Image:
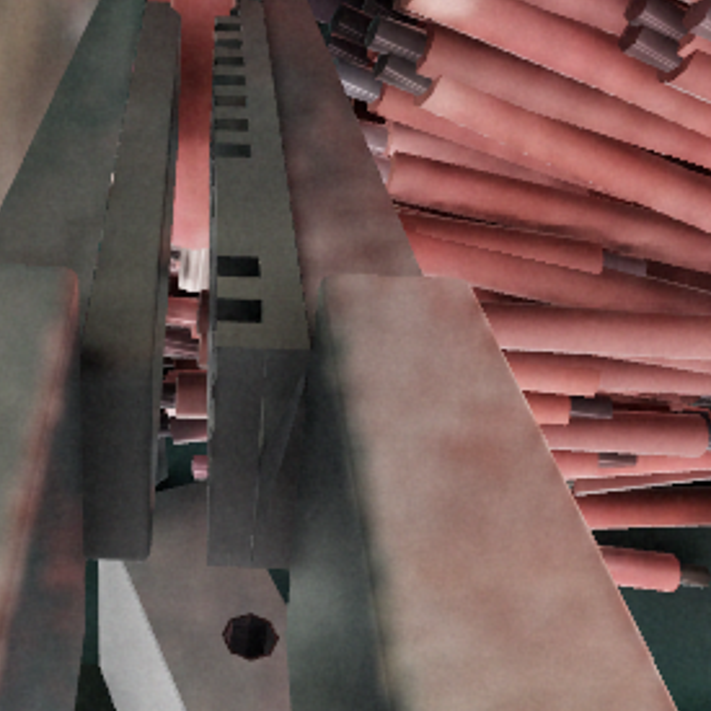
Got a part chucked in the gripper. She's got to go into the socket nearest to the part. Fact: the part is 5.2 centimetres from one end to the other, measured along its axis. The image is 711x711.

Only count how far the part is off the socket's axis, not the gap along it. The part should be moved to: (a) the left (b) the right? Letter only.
b
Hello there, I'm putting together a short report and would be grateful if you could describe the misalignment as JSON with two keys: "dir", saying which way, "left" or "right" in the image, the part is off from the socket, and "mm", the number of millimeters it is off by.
{"dir": "left", "mm": 8.9}
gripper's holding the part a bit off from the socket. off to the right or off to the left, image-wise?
to the left
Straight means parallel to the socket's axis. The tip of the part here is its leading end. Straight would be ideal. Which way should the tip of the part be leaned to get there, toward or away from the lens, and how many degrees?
Away from the lens, 7°
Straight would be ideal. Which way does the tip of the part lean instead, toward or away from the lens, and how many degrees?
Toward the lens, 7°
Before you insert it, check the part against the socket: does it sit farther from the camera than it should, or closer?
Closer
